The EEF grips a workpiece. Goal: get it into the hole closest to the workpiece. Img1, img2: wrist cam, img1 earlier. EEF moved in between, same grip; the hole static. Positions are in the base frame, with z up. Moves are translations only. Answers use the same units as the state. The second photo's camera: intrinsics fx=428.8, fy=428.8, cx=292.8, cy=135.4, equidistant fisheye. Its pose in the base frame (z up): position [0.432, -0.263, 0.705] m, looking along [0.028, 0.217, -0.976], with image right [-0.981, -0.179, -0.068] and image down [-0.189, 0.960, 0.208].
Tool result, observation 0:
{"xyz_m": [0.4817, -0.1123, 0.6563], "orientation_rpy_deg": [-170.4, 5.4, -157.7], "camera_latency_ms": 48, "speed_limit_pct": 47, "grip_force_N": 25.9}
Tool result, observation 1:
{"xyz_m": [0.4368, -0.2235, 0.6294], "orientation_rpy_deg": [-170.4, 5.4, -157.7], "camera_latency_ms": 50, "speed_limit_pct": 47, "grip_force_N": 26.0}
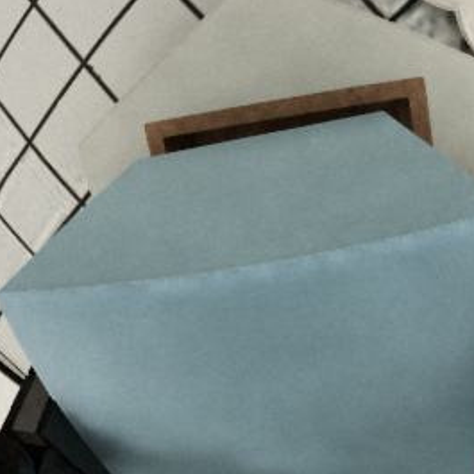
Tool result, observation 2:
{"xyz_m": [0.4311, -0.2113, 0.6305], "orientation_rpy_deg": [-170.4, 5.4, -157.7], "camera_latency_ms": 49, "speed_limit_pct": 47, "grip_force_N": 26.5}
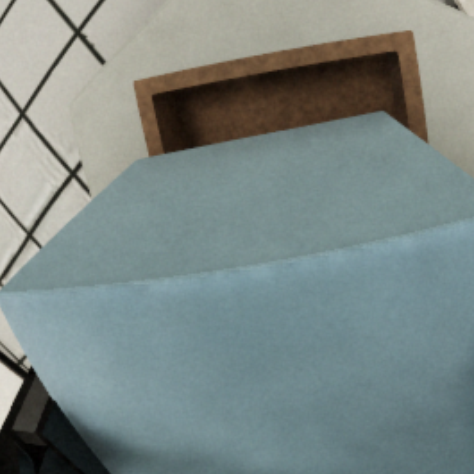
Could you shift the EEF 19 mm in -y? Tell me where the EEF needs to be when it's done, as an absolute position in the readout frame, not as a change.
[0.4311, -0.2303, 0.6305]

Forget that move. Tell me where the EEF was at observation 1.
[0.4368, -0.2235, 0.6294]
